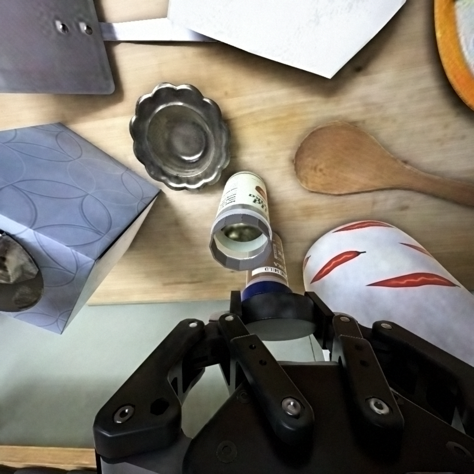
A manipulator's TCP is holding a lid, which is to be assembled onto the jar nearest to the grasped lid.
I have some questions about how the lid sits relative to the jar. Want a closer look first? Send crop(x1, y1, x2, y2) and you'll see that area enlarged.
crop(160, 190, 360, 390)
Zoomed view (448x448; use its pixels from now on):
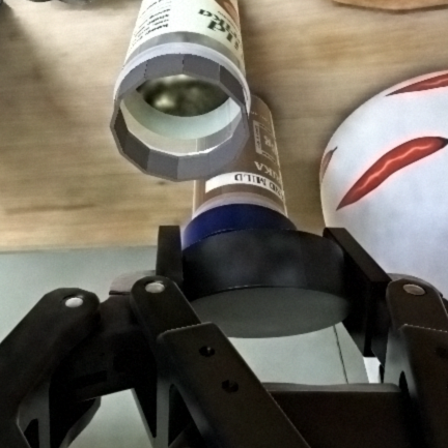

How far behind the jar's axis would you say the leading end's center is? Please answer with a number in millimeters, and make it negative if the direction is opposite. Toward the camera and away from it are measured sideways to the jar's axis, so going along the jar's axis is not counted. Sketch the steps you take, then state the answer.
Leading end at [256, 263], jar at [179, 130]
Gap along the axis ≈ 27.8 mm
Pushed straight on, it lands at [250, 198]
Its miss has a component of 68.3 px away from the viewer
Scale that way ≈ 2.22 px/mm
Offset = 68.3 / 2.22 = 30.8 mm
So: 30.8

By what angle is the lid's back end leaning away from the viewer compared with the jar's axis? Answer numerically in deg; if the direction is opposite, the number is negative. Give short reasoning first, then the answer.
If it were straight, the lid would be seen about 52° from end-on
It's seen about 69° from end-on
Its back end leans 69 - 52 = 17° away from the viewer, so its leading end points toward the viewer
So: 17

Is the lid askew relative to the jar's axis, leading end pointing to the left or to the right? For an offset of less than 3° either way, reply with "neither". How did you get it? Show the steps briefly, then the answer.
Leading end at [256, 263]
10 mm back along its center line: [260, 297]
If it were straight, that would be at [259, 292]
The difference has a component of 1.3 px to the right
At about 3.46 px/mm, that's 1.3 / 3.46 = 0.4 mm
Its back end leans asin(0.4 / 10) = 2° that way, so its leading end points to the left
So: neither

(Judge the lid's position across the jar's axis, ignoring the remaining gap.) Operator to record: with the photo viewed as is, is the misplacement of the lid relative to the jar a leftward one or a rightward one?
Rightward

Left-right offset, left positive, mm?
-23.5 mm

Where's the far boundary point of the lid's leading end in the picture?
[252, 291]

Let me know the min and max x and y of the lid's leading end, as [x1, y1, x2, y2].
[174, 227, 342, 291]

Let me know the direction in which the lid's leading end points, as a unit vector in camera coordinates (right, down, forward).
[0.00, -0.78, 0.63]

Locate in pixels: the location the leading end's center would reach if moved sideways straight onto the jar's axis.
[174, 191]
